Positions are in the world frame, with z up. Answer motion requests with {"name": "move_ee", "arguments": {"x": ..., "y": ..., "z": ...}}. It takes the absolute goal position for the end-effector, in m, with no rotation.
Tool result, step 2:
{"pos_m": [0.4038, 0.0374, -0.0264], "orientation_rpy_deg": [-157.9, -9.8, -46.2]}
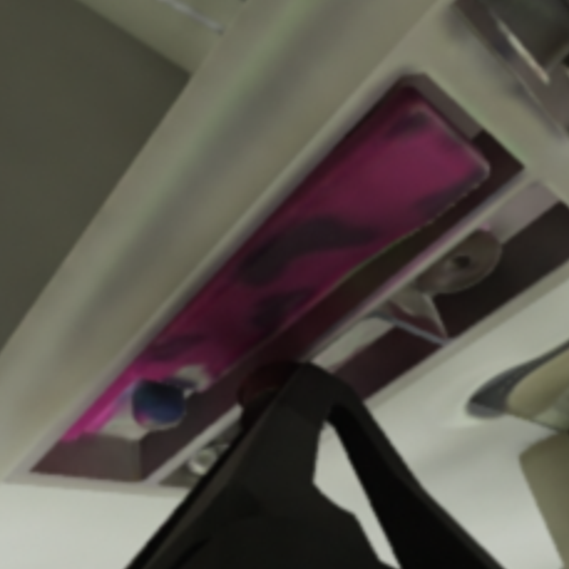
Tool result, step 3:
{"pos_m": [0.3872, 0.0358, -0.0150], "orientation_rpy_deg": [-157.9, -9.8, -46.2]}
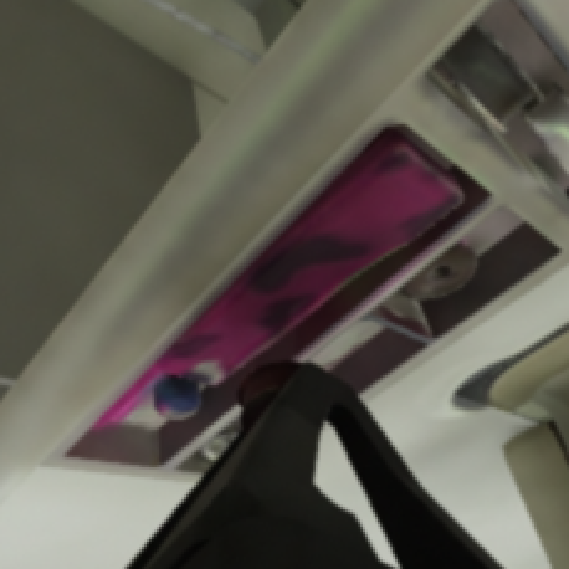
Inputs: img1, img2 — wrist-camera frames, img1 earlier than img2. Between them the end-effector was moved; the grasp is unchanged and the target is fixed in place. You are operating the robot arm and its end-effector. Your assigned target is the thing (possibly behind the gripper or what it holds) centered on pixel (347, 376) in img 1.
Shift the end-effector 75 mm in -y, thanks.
{"name": "move_ee", "arguments": {"x": 0.3872, "y": -0.0392, "z": -0.0150}}
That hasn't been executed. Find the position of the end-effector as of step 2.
[0.4038, 0.0374, -0.0264]
